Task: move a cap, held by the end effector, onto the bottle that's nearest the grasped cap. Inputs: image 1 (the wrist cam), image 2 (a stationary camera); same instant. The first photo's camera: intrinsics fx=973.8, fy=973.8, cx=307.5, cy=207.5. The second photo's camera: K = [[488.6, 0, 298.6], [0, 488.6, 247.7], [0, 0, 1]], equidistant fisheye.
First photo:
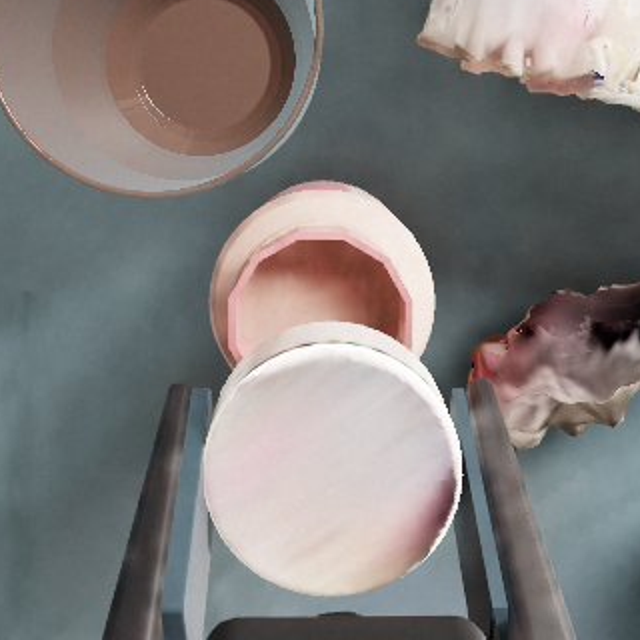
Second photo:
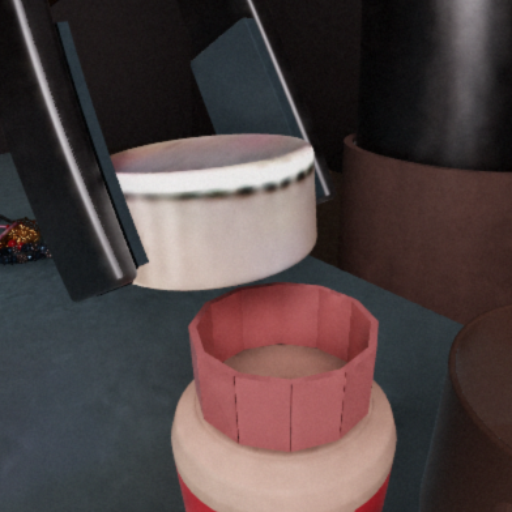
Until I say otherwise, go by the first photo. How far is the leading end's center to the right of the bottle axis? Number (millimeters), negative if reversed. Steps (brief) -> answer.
Leading end at (330, 433), bottle at (320, 323)
Gap along the axis ≈ 11.2 mm
Pushed straight on, it lands at (330, 416)
Its miss has a component of 9.5 px to the right
Scale that way ≈ 5.36 px/mm
Offset = 9.5 / 5.36 = 1.8 mm
=> 1.8
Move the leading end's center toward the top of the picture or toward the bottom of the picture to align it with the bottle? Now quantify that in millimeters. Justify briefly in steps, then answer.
Leading end at (330, 433), bottle at (320, 323)
Gap along the axis ≈ 11.2 mm
Pushed straight on, it lands at (330, 416)
Its miss has a component of 92.4 px toward the bottom of the picture
Scale that way ≈ 5.3 px/mm
Offset = 92.4 / 5.3 = 17.4 mm
=> Up, 17.4 mm
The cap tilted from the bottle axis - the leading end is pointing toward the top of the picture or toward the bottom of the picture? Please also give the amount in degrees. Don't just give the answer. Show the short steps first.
Leading end at (330, 433)
10 mm back along its center line: (331, 455)
If it were straight, that would be at (329, 451)
The difference has a component of 4.2 px toward the bottom of the picture
At about 5.95 px/mm, that's 4.2 / 5.95 = 0.7 mm
Its back end leans asin(0.7 / 10) = 4° that way, so its leading end points toward the top of the picture
=> Up, 4 deg
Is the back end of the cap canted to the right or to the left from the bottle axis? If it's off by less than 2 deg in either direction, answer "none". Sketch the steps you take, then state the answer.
Leading end at (330, 433)
10 mm back along its center line: (331, 455)
If it were straight, that would be at (329, 451)
The difference has a component of 1.4 px to the right
At about 6.05 px/mm, that's 1.4 / 6.05 = 0.2 mm
Its back end leans asin(0.2 / 10) = 1° that way, so its leading end points to the left
=> none
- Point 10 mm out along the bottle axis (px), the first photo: (320, 333)
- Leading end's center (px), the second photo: (211, 246)
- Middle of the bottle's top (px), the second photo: (284, 324)
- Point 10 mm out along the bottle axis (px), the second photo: (284, 276)
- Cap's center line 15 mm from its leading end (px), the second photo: (202, 170)
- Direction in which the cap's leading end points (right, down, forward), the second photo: [0.05, 0.93, 0.36]
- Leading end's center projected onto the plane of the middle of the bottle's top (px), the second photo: (213, 297)
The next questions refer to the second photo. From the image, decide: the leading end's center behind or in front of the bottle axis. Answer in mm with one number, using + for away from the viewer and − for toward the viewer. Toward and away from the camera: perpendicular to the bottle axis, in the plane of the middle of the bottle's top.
11.2
